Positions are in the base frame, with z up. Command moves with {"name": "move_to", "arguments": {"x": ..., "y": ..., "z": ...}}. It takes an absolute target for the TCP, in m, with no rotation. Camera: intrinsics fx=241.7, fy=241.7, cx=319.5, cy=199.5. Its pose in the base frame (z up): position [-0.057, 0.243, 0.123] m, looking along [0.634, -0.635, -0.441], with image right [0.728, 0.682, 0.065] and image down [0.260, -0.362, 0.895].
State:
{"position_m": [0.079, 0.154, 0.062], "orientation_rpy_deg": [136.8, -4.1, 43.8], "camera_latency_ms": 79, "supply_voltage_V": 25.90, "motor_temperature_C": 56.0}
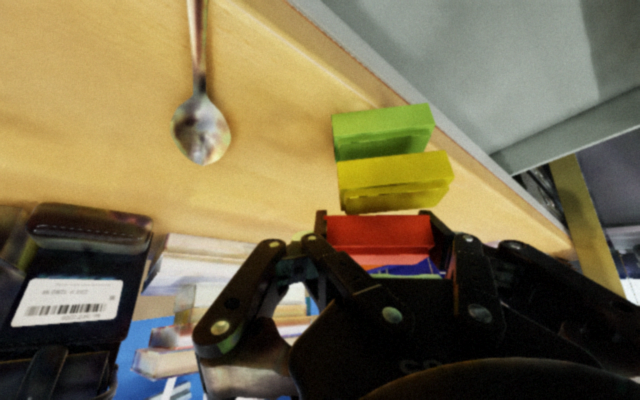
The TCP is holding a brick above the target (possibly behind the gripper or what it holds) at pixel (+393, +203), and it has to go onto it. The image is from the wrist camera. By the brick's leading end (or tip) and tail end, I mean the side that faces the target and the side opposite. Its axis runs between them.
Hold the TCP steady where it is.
{"name": "move_to", "arguments": {"x": 0.079, "y": 0.154, "z": 0.062}}
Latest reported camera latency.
79 ms
